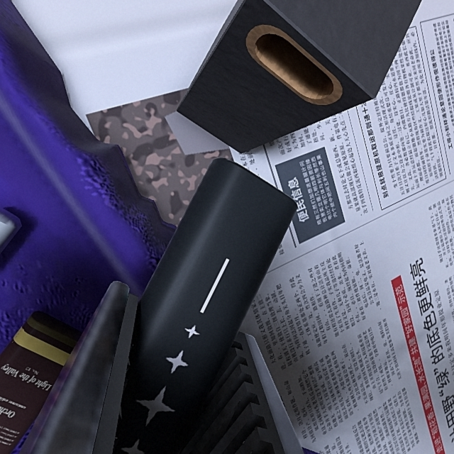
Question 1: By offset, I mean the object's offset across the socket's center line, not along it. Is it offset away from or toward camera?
Toward

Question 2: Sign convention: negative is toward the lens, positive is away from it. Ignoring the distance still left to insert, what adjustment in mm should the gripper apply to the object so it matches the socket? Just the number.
5

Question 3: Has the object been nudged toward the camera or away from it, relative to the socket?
Toward it

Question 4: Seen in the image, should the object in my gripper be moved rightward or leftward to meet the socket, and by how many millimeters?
Leftward, 4 mm

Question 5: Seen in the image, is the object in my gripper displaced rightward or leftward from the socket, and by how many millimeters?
Rightward, 4 mm
